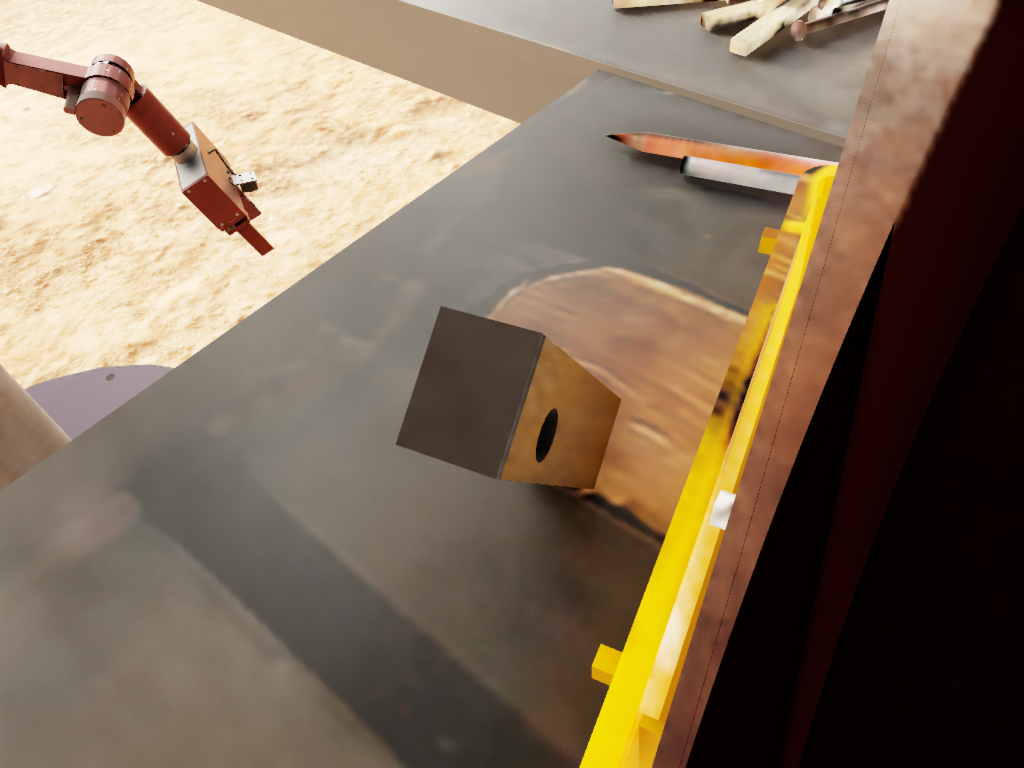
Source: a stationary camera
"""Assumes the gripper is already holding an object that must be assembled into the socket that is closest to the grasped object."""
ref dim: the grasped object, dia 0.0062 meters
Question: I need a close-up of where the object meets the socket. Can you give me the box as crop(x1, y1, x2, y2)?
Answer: crop(500, 290, 810, 600)
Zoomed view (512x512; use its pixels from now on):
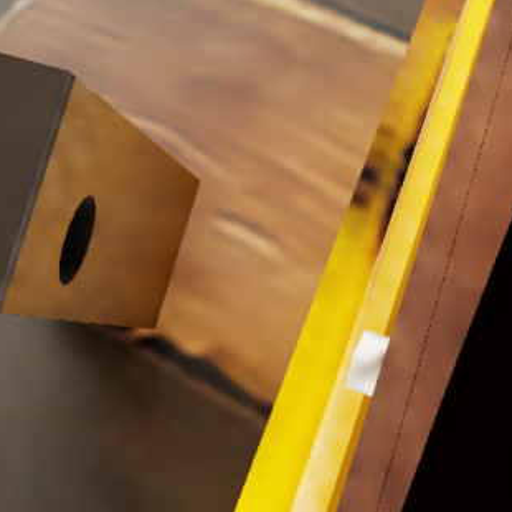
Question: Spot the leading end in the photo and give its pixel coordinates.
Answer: (352, 357)
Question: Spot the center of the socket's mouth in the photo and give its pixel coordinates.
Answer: (77, 240)
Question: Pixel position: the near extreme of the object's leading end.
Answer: (352, 357)
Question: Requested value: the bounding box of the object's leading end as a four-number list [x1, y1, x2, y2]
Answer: [342, 328, 362, 385]
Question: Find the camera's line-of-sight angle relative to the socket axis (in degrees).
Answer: 74°
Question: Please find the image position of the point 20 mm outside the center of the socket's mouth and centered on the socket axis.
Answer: (258, 297)
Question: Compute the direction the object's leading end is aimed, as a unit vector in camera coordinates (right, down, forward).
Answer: [-0.91, -0.31, 0.28]
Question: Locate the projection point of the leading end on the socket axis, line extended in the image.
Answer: (359, 329)
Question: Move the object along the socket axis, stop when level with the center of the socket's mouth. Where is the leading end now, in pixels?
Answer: (79, 268)
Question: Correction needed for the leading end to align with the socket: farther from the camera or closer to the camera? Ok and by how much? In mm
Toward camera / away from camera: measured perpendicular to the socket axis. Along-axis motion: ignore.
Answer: Closer, 4.0 mm
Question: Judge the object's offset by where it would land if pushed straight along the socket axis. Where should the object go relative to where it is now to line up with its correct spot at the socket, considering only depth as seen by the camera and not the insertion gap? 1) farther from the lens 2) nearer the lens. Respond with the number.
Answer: 2
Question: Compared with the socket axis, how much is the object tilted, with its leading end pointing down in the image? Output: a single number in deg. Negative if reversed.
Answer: -2
